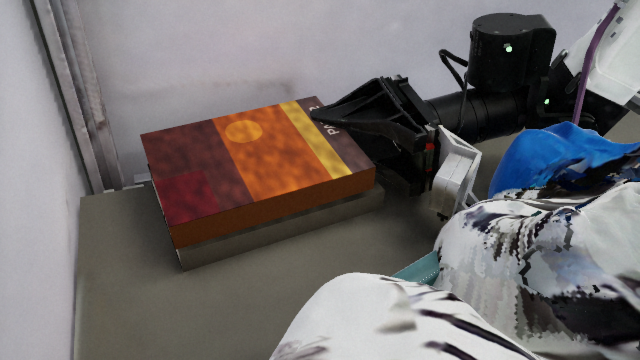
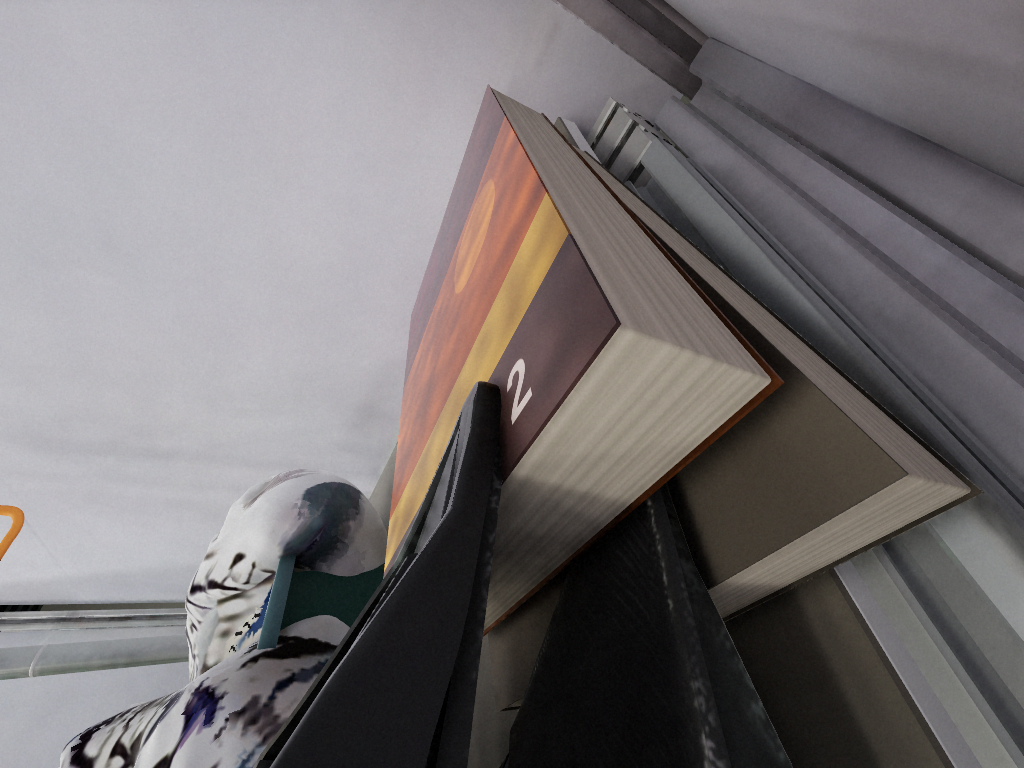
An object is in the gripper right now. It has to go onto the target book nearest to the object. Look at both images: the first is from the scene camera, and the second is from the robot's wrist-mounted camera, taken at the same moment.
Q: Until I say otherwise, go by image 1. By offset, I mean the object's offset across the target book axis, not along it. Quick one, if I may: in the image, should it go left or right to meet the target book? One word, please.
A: right

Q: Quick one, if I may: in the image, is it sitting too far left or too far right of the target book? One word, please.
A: left

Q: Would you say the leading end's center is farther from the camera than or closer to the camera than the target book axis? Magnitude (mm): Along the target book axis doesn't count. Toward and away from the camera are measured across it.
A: Closer, 1 mm

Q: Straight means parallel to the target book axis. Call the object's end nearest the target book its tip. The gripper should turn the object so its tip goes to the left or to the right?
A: So the tip goes to the left.

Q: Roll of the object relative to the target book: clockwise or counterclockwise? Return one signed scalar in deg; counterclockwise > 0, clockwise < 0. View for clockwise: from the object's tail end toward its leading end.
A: -1

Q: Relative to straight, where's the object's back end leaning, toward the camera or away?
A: It's leaning toward the camera.
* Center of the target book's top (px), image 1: (265, 177)
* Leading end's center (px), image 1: (257, 172)
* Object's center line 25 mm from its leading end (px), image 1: (255, 152)
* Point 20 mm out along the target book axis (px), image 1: (264, 161)
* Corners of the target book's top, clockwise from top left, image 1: (146, 163), (325, 123), (386, 190), (179, 254)
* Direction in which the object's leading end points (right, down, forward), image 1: [-0.04, 0.75, 0.66]
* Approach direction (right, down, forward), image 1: [-0.06, 0.77, 0.64]
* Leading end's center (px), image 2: (509, 336)
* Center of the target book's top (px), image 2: (526, 355)
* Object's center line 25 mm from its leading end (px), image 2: (450, 318)
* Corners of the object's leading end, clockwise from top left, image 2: (543, 112), (784, 381), (462, 656), (453, 327)
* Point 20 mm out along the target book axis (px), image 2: (480, 343)
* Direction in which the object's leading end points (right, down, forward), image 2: [0.90, 0.22, 0.37]
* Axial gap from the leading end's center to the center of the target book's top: 7 mm
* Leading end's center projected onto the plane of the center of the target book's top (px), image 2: (524, 340)
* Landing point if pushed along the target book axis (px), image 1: (257, 177)

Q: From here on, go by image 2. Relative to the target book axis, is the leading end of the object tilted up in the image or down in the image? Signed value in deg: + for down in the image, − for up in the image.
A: 0
